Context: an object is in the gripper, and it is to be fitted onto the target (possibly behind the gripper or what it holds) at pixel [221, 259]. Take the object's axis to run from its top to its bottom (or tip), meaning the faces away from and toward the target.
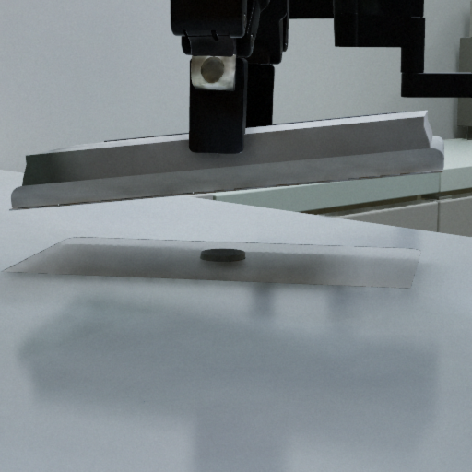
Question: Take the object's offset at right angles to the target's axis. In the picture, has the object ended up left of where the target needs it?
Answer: No

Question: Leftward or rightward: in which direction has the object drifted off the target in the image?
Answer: Rightward

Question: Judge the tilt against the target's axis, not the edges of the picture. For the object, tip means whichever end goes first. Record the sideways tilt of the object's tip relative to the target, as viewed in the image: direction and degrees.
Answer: Right, 6°

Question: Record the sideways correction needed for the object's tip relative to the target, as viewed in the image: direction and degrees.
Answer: Left, 6°

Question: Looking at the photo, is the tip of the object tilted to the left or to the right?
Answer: To the right.

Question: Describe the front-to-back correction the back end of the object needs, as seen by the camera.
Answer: Leaning toward the camera

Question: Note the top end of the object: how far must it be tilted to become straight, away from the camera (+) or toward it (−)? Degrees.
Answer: -2°

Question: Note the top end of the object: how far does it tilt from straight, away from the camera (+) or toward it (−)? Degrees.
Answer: 2°
